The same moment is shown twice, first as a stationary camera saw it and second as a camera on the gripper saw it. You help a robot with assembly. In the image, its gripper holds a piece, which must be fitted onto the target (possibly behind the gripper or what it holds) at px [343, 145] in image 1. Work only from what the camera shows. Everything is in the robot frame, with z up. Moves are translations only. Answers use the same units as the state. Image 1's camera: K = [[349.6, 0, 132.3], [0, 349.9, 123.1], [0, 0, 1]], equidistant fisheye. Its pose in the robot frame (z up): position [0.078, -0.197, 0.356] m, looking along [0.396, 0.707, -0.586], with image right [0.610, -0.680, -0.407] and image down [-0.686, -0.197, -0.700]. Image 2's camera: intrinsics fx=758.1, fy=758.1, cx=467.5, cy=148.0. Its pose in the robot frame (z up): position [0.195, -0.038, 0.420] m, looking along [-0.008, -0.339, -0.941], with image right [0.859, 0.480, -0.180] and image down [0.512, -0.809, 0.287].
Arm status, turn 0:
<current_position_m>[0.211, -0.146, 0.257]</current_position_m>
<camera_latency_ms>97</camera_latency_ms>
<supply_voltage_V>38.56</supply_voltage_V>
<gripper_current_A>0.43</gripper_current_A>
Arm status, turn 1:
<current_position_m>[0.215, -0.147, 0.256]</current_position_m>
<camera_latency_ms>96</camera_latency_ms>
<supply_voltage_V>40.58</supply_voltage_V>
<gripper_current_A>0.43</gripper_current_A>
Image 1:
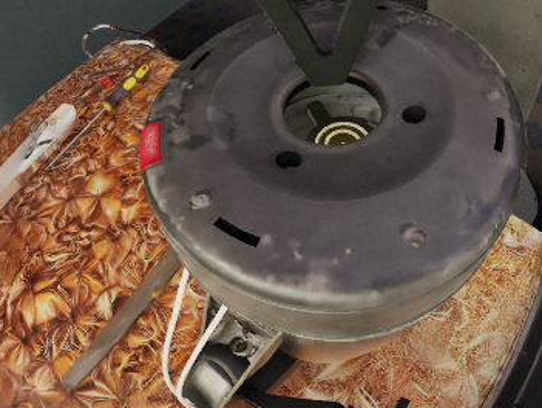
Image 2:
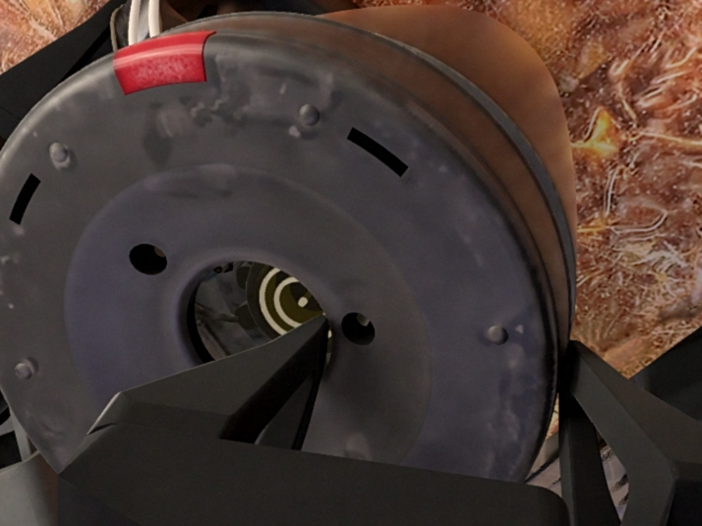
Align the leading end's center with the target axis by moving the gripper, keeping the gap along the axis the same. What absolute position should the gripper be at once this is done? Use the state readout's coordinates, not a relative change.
[0.219, -0.150, 0.256]
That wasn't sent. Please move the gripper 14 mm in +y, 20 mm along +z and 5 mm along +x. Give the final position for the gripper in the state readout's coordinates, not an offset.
[0.220, -0.133, 0.276]
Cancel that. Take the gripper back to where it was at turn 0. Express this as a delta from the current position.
[-0.004, 0.001, 0.001]
